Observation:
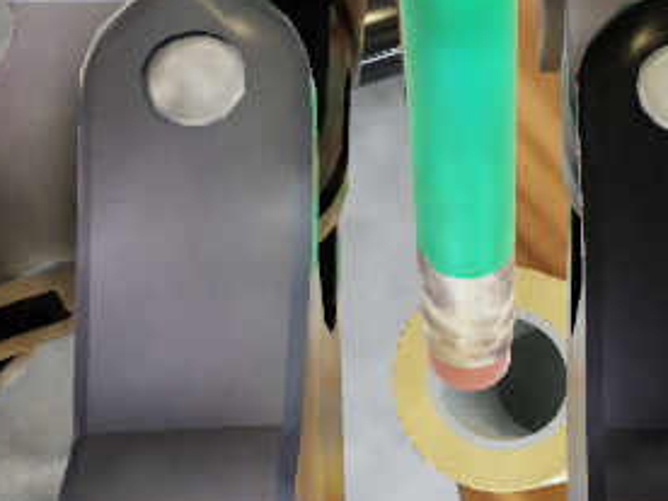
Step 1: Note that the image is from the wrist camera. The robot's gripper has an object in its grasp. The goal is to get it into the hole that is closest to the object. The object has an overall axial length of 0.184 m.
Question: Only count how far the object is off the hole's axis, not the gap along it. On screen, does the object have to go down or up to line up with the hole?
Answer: Down

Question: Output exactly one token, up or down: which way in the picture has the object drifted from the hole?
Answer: up

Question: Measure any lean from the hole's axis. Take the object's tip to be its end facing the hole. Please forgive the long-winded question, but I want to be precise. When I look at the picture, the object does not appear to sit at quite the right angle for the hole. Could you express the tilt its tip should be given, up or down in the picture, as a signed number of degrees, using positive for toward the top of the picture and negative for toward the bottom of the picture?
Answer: +26°

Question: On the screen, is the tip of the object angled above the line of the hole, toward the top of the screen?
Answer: No

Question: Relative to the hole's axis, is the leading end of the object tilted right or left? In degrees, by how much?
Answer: Left, 9°

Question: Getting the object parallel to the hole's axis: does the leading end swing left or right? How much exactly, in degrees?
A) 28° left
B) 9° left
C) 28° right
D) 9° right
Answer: D
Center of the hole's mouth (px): [502, 378]
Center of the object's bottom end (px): [469, 359]
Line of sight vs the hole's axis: 11°
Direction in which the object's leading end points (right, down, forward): [-0.06, 0.50, 0.87]
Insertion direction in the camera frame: [0.11, 0.07, 0.99]

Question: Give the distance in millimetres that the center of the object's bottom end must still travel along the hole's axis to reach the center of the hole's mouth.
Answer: Unclear when looking along the axis: roughly 0 to 26 mm. A side view would settle it.
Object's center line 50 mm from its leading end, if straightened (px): [348, 346]
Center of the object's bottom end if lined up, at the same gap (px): [462, 375]
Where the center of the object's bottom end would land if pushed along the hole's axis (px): [508, 363]
